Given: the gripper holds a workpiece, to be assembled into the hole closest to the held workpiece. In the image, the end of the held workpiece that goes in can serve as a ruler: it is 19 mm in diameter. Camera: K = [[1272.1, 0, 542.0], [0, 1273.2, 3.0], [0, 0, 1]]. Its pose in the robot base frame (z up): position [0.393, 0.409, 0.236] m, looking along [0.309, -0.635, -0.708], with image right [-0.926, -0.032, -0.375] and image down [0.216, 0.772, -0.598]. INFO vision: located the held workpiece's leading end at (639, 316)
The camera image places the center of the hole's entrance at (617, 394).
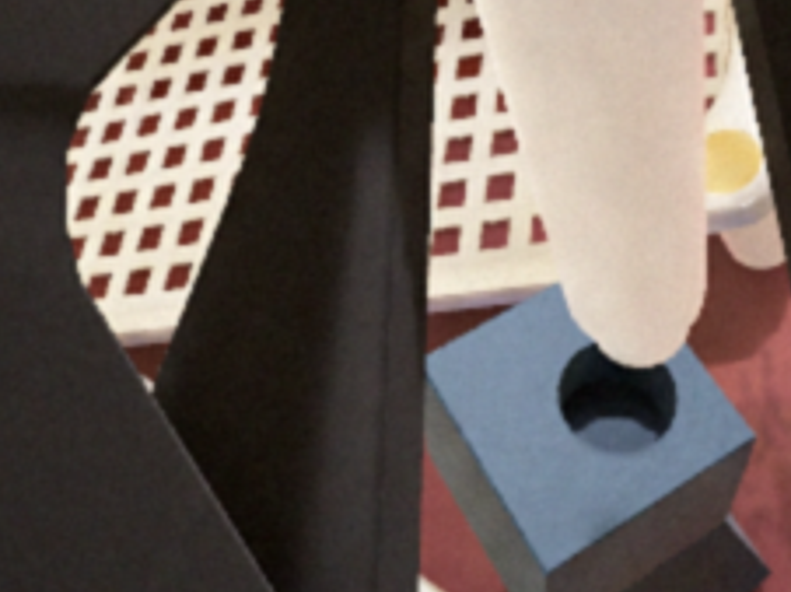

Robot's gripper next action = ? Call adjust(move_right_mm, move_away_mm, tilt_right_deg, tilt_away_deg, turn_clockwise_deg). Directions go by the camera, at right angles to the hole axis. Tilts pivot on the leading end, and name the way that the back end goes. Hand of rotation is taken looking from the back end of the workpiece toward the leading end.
adjust(-1.4, 6.7, 6, 11, 0)

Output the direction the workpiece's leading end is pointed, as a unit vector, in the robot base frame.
[0.27, -0.14, -0.95]

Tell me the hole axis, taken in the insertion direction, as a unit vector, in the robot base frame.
[0.40, 0.03, -0.92]

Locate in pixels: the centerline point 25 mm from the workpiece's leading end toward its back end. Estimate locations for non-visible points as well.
(630, 254)

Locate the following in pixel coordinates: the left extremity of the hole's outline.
(558, 382)

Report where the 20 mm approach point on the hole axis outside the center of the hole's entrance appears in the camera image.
(626, 342)

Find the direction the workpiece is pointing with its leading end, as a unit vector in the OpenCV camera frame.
[0.11, 0.52, 0.84]

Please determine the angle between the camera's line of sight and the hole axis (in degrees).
24 degrees

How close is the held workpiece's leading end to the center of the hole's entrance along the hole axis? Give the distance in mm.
42 mm

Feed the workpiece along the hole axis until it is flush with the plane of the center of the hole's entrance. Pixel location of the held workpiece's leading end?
(619, 433)

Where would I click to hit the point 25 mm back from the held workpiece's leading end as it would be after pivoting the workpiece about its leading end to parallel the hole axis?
(655, 225)

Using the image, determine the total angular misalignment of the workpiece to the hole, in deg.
12 degrees
